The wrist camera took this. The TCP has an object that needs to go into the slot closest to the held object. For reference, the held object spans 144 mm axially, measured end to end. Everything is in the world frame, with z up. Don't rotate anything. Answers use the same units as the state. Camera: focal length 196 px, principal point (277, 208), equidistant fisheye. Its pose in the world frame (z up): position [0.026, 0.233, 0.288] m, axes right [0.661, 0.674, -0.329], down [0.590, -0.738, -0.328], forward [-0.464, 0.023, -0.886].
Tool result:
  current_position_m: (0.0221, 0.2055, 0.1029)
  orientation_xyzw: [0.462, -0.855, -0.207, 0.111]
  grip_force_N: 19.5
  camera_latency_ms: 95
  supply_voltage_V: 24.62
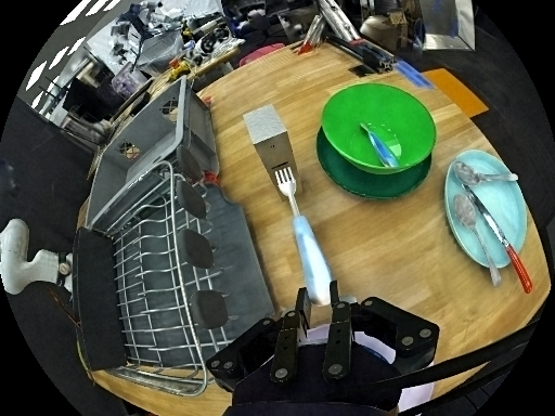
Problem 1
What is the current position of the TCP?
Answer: (0.0221, 0.2055, 0.1029)

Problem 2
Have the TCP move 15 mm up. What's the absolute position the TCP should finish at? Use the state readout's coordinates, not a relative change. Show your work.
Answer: Now at (0.0221, 0.2055, 0.1029)
Move by (0.0000, 0.0000, 0.0150)
x: 0.0221 + 0.0000 = 0.0221
y: 0.2055 + 0.0000 = 0.2055
z: 0.1029 + 0.0150 = 0.1179
So: (0.0221, 0.2055, 0.1179)
